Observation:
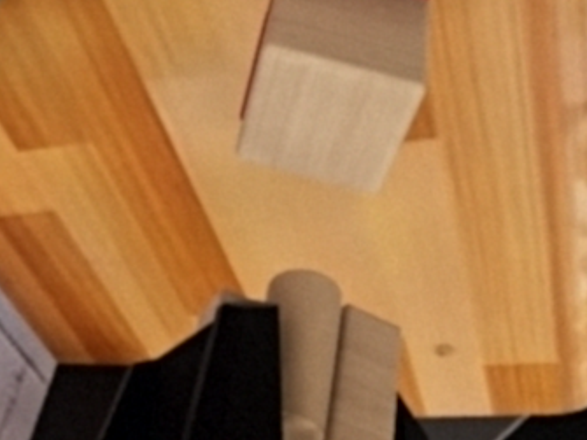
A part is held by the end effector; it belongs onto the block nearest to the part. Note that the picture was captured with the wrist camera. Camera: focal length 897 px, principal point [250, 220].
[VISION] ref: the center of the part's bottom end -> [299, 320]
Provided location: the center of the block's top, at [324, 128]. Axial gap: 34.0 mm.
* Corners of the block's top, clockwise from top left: [263, 47], [427, 89], [377, 198], [233, 162]
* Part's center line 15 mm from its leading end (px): [285, 398]
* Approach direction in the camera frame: [0.15, -0.74, 0.66]
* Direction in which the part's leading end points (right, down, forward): [0.17, -0.75, 0.63]
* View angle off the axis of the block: 42 degrees
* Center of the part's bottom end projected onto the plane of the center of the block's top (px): [319, 178]
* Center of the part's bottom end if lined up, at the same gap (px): [304, 272]
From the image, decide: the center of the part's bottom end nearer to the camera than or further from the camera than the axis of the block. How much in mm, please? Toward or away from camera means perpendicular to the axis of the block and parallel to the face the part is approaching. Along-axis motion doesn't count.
Further, 13.1 mm
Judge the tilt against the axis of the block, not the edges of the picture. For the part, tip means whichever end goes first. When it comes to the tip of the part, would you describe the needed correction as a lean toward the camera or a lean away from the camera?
Away
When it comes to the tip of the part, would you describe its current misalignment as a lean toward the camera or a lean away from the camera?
Toward
